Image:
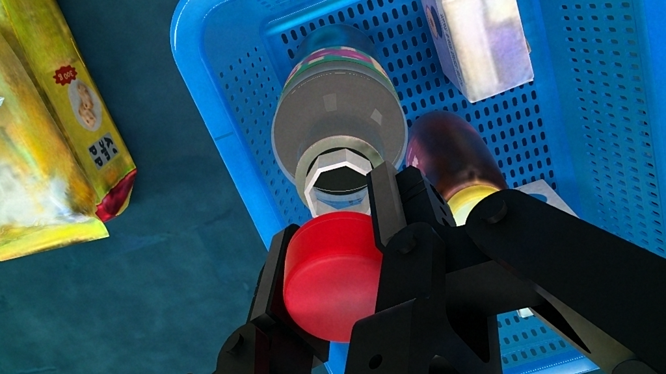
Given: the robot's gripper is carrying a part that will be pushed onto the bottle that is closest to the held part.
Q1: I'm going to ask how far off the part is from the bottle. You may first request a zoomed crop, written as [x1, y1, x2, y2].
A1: [190, 100, 450, 360]
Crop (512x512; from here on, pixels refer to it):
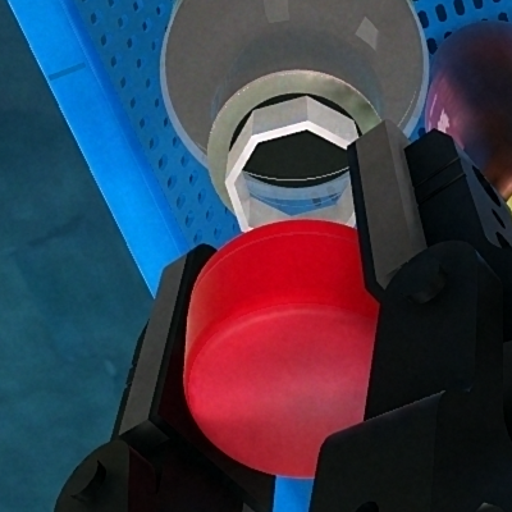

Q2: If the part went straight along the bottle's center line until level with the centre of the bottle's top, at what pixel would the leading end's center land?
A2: [300, 181]

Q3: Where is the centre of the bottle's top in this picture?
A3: [298, 189]

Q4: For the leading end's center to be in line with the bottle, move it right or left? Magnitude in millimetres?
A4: Left, 0.3 mm

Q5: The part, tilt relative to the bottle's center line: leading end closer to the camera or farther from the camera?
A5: Closer

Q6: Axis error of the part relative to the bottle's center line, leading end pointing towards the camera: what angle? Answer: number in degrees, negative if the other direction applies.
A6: 6

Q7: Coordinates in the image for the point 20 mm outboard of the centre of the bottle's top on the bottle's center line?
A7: [300, 245]

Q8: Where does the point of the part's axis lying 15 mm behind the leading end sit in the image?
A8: [304, 394]

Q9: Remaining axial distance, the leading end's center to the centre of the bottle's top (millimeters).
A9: 42.4 mm

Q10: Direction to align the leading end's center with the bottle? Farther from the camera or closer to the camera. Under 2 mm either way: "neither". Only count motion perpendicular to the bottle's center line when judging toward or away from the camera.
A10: neither

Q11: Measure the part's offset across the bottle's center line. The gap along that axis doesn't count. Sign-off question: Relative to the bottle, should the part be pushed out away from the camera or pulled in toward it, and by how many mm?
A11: Out away from the camera, 1.5 mm

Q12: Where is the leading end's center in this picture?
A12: [306, 315]

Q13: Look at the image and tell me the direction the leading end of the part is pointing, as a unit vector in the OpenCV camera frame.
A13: [0.03, -0.51, 0.86]

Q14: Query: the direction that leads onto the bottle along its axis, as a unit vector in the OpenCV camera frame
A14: [0.00, -0.41, 0.91]

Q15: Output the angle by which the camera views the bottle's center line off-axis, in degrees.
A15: 25°

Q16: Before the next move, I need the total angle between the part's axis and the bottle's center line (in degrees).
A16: 7°
